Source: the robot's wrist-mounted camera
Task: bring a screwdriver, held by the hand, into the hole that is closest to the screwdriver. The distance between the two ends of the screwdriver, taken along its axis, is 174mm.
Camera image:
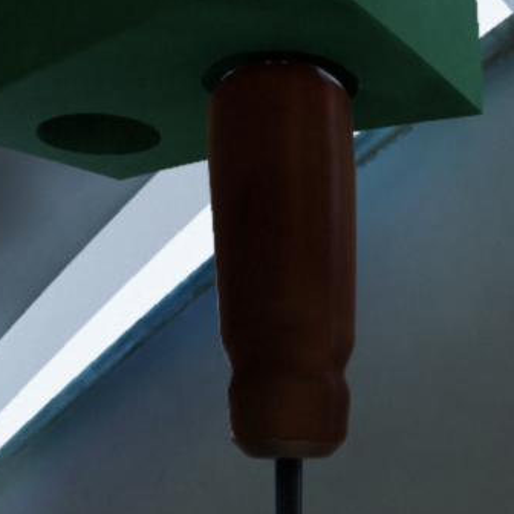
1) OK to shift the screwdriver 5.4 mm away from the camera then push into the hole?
No. Swing the screwdriver's back end 4° left and 5° away from the camera, pivoting on its leading end. Then make that move, and guide it straight in.
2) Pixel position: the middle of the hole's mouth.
[280, 84]
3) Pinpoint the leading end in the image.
[278, 90]
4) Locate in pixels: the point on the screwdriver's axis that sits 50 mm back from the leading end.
[286, 291]
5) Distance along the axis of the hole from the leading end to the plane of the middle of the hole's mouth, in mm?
4.0 mm
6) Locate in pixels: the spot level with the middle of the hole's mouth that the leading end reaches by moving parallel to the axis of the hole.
[278, 75]
